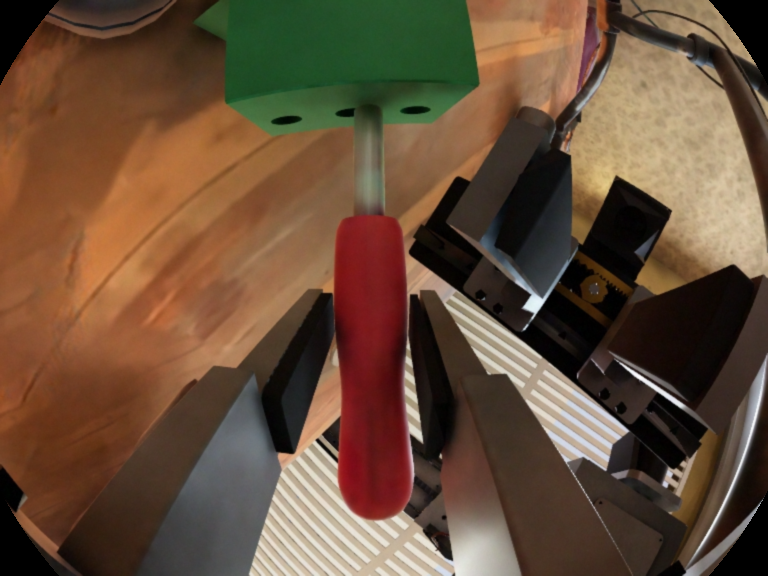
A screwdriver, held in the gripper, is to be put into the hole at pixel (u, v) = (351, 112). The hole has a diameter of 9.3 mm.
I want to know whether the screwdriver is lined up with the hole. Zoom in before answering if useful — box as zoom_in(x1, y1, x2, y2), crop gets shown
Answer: zoom_in(280, 30, 460, 210)
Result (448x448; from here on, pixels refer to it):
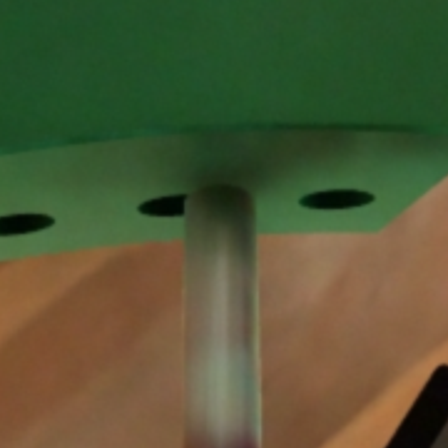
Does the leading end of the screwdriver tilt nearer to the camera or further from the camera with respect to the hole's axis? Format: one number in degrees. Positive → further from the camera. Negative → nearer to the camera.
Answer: 16
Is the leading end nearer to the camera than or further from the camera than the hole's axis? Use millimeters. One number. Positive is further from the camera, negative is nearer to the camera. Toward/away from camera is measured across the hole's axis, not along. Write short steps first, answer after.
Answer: Leading end at (220, 201), hole at (176, 206)
Gap along the axis ≈ 1.9 mm
Pushed straight in, it lands at (219, 185)
Its miss has a component of 16.9 px nearer to the camera
Scale that way ≈ 2.39 px/mm
Offset = 16.9 / 2.39 = 7.1 mm
Final answer: -7.1
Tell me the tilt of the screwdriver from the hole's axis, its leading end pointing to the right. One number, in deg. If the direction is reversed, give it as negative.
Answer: 4
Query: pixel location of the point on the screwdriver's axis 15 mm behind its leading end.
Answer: (220, 323)
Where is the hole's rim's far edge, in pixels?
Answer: (178, 215)
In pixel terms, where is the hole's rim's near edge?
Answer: (174, 195)
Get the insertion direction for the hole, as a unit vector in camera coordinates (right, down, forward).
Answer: [-0.07, -0.95, -0.31]
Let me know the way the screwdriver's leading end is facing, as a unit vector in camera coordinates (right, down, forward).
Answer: [-0.02, -1.00, -0.03]
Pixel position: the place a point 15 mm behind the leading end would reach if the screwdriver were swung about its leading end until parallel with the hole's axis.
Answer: (230, 333)
